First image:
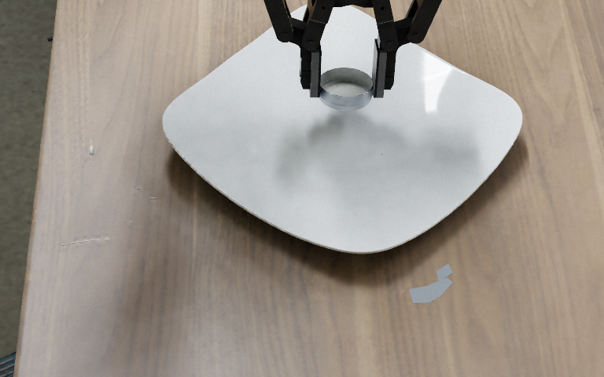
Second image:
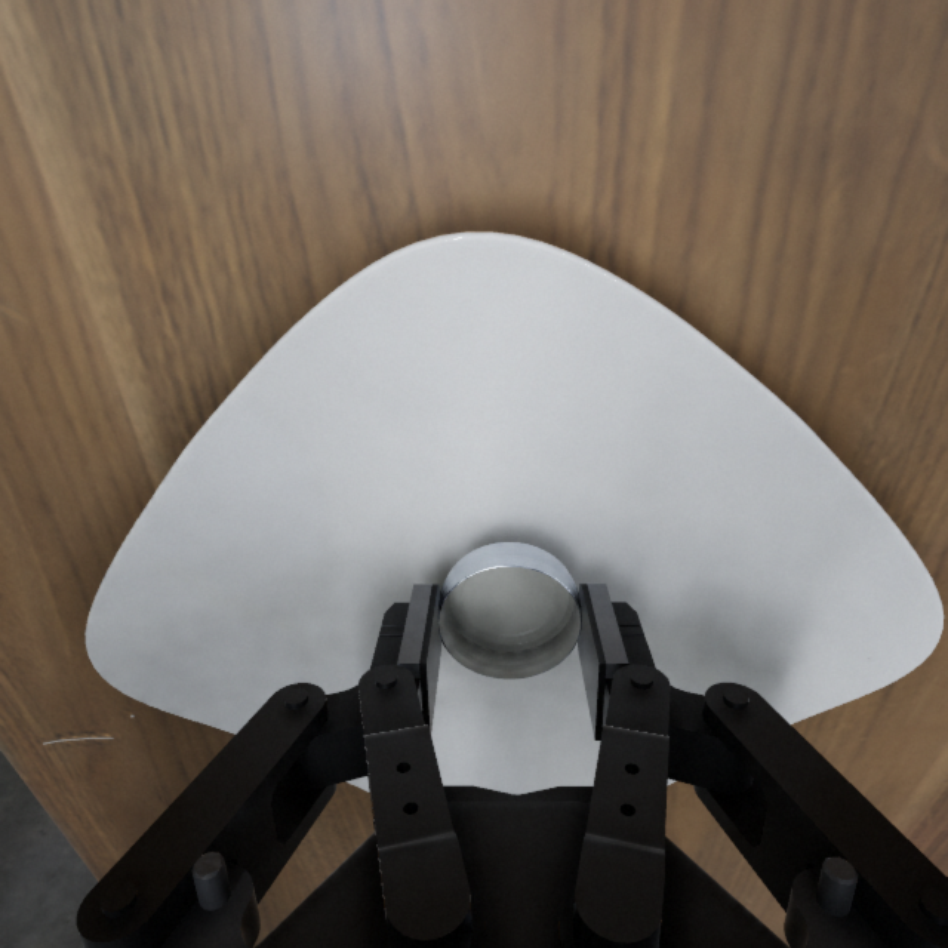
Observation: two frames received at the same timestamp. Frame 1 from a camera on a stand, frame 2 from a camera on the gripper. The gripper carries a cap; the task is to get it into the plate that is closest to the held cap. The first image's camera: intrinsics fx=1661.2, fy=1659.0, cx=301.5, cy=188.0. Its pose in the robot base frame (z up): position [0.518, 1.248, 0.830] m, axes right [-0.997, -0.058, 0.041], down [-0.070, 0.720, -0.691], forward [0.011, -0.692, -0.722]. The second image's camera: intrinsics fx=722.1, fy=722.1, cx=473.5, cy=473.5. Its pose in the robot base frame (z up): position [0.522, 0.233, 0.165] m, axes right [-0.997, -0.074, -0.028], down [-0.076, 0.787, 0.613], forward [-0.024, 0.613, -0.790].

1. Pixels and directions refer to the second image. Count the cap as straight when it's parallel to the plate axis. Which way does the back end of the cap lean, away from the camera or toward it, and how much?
Toward the camera, 10 degrees.
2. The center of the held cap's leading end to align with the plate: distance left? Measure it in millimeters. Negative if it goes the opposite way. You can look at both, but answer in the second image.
+1
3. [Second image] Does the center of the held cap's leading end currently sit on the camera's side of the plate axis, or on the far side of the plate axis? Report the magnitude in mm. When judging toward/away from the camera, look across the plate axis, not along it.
21 mm to the camera's side
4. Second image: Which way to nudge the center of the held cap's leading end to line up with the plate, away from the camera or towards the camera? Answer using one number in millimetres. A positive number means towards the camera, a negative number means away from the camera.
-21
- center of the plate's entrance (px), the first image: (344, 125)
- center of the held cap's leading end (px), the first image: (345, 97)
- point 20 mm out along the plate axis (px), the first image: (346, 104)
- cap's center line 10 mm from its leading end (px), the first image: (345, 85)
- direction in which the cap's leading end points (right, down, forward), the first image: [-0.04, 0.81, 0.59]
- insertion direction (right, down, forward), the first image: [-0.04, 0.69, 0.72]
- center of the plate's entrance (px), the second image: (504, 624)
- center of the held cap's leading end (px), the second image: (508, 595)
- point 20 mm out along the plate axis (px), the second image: (505, 678)
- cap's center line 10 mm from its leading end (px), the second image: (509, 618)
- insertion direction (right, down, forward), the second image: [0.03, -0.61, 0.79]
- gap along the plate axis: 7 mm
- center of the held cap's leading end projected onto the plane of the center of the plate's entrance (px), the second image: (508, 576)
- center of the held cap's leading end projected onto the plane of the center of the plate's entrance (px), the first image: (344, 104)
